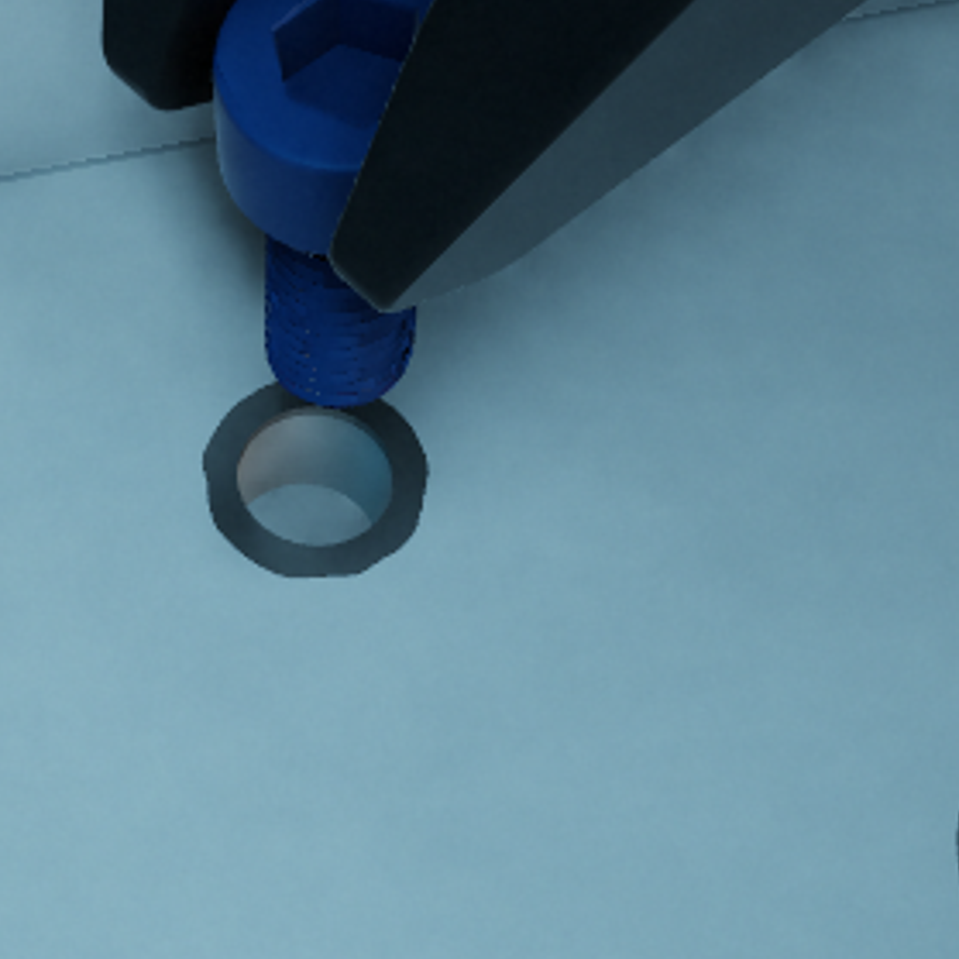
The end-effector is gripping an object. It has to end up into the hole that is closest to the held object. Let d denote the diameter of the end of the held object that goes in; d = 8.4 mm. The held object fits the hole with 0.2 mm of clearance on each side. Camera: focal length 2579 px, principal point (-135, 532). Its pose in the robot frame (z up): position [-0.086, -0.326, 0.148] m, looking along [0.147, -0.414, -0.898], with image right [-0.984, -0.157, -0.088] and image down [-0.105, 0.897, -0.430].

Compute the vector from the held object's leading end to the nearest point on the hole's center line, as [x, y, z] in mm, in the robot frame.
[0.5, 5.9, 0.0]
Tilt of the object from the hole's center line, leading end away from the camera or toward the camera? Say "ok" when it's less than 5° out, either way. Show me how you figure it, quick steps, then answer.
If it were straight, the object would be seen about 30° from end-on
It's seen about 28° from end-on
Its tail end leans 30 - 28 = 2° toward the camera, so its leading end points away from the camera
Final answer: ok
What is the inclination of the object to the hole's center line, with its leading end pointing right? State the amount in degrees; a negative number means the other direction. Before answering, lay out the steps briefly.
Leading end at (339, 348)
20 mm back along its center line: (340, 155)
If it were straight, that would be at (370, 147)
The difference has a component of 28.3 px left
At about 20.57 px/mm, that's 28.3 / 20.57 = 1.4 mm
Its tail end leans asin(1.4 / 20) = 4° that way, so its leading end points right
Final answer: 4
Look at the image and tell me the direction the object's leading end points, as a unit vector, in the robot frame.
[-0.07, -0.03, -1.00]
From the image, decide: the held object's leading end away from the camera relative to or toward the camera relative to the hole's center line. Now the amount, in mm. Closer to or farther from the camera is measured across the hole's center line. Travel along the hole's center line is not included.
away, 5.9 mm
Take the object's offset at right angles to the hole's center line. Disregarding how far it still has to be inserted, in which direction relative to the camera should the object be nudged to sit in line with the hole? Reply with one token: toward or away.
toward
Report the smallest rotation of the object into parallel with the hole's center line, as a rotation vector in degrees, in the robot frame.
[2, -4, 0]
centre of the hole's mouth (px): (315, 475)
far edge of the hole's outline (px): (325, 407)
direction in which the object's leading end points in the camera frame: [0.16, 0.41, 0.90]
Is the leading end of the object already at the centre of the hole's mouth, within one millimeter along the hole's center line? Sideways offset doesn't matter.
no
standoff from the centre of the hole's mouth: 4.3 mm
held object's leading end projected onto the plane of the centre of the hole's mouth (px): (333, 385)
